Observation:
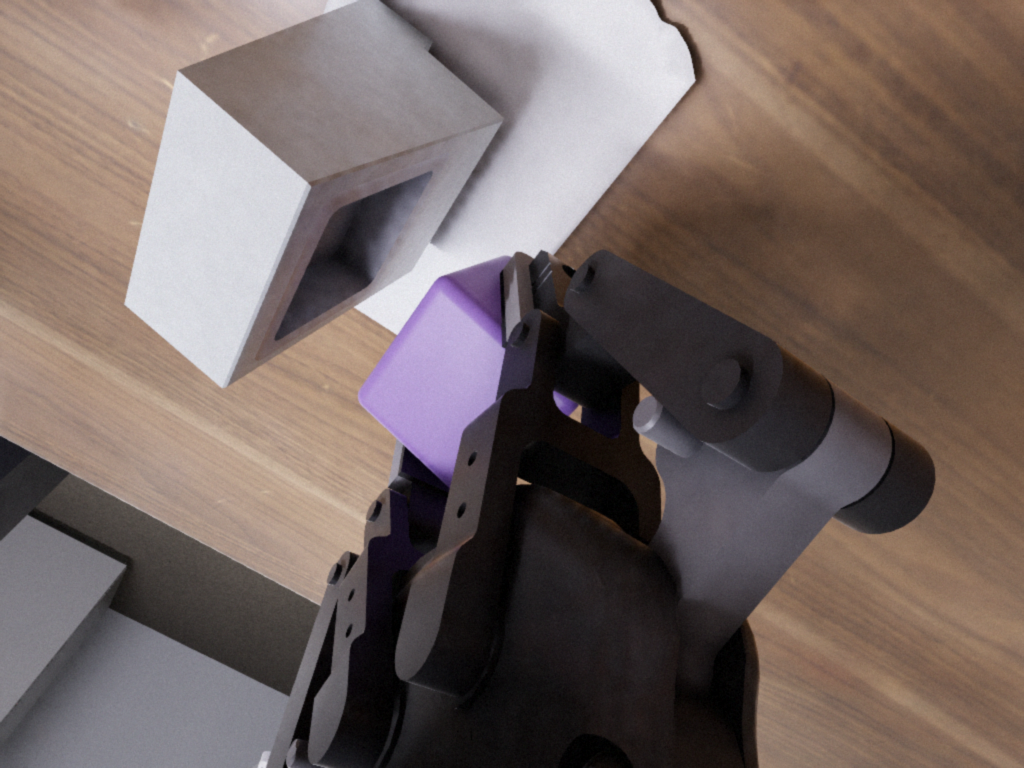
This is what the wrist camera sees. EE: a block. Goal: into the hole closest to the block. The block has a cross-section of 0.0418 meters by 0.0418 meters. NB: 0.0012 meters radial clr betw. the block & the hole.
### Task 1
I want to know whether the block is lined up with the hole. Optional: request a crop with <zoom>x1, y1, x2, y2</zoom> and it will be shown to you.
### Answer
<zoom>220, 100, 630, 510</zoom>
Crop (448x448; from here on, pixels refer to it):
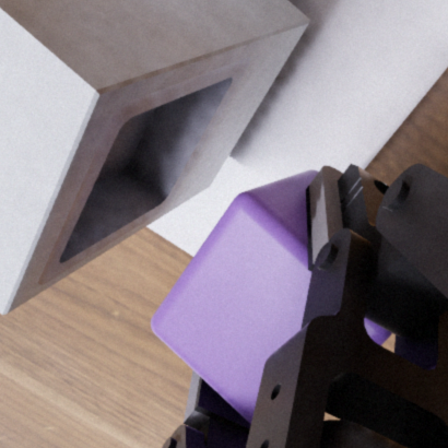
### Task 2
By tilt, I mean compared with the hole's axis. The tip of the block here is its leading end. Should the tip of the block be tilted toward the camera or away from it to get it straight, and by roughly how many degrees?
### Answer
Toward the camera, 4°
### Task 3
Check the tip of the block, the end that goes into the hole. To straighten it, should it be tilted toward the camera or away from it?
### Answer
Toward the camera
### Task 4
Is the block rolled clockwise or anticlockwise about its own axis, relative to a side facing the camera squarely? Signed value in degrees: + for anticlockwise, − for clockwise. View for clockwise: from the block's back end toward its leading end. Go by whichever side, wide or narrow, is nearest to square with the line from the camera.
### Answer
28
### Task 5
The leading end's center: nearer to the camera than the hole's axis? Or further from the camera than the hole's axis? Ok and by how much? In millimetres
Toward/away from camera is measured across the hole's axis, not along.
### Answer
Further, 0.6 mm
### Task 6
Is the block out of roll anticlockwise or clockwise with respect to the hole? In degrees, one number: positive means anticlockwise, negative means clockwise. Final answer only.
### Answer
-10
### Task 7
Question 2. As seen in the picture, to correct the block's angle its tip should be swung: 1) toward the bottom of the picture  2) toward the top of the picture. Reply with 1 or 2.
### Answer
1
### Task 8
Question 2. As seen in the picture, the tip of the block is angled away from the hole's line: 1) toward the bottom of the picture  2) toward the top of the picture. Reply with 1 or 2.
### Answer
2
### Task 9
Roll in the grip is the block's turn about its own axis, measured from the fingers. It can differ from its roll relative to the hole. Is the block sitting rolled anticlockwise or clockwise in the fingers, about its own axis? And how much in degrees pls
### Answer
Clockwise, 1°
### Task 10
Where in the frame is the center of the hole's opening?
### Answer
(148, 168)
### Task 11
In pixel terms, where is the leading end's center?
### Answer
(231, 240)
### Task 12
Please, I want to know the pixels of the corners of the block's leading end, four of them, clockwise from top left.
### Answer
(237, 188), (312, 164), (228, 278), (142, 325)
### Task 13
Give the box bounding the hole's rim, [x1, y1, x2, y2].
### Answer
[55, 74, 236, 267]
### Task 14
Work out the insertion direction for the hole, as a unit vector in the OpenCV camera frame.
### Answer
[-0.76, -0.65, -0.01]
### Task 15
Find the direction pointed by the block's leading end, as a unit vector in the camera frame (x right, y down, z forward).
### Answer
[-0.74, -0.67, 0.07]
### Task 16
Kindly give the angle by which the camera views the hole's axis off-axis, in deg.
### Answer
73°
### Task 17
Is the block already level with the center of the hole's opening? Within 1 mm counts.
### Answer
No
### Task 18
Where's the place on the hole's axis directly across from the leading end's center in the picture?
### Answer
(231, 240)
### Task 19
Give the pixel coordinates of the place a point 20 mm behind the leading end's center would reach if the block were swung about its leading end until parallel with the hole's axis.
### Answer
(296, 296)
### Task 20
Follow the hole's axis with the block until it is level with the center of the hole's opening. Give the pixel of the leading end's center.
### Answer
(149, 169)
